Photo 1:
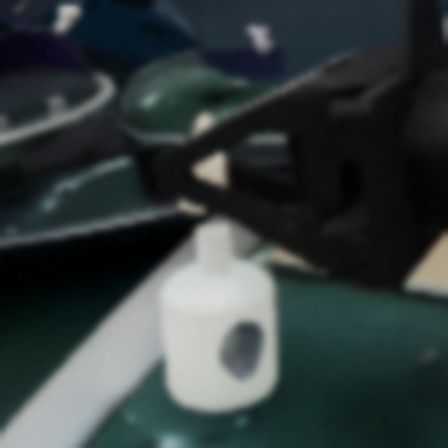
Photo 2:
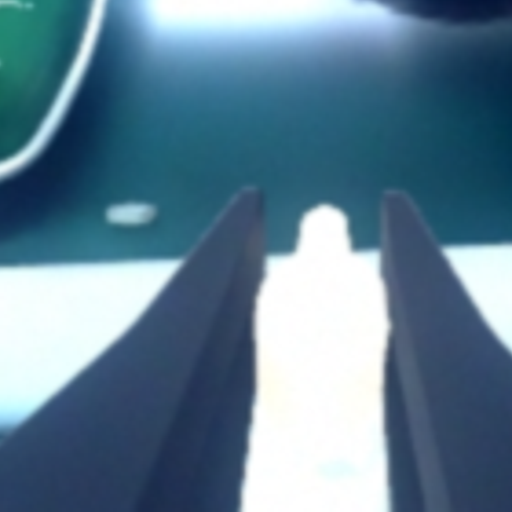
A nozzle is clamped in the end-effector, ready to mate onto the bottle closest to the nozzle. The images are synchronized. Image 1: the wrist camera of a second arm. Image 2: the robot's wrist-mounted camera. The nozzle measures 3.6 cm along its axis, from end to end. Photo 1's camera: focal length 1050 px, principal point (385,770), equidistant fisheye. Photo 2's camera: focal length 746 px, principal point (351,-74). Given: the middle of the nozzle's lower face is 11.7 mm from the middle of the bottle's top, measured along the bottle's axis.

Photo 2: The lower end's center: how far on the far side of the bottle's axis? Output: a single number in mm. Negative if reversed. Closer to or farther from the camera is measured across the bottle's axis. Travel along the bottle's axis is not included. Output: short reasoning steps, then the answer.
Photo 2: lower end at (321,379), bottle at (336,439)
Photo 1: lower end at (203,204), bottle at (212,229)
Let g be the gap along the axis, d the offset away from photo 2's camera, and s the offset to the right in photo 2
s ≈ -1.9 mm
In photo 2 it looks 6.7 mm out along the axis: 0.41 g + 0.91 d + 0.02 s = 6.7
In photo 1 it looks 10.5 mm out along the axis: 0.92 g + 0.17 d + 0.34 s = 10.5
Solving: g = 11.7 mm, d = 2.1 mm
Answer: 2.1

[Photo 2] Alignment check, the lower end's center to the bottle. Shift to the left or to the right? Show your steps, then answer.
Lower end at (321,379), bottle at (336,439)
Gap along the axis ≈ 11.7 mm
Pushed straight on, it lands at (322,423)
Its miss has a component of 13.8 px to the left
Scale that way ≈ 7.09 px/mm
Offset = 13.8 / 7.09 = 1.9 mm
Answer: Right

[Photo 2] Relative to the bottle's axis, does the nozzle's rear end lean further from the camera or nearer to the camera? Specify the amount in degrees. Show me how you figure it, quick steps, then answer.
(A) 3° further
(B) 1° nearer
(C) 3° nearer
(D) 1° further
If it were straight, the nozzle would be seen about 27° from end-on
It's seen about 24° from end-on
Its rear end leans 27 - 24 = 3° nearer to the camera, so its lower end points further from the camera
Answer: C
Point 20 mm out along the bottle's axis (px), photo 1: (209,182)
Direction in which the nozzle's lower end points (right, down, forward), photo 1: [-0.06, 0.59, 0.80]
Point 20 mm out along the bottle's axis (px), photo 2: (336,361)
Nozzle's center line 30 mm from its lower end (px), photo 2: (317,249)
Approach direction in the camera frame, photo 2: [-0.01, 0.85, 0.52]
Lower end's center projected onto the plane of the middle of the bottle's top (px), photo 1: (205,231)
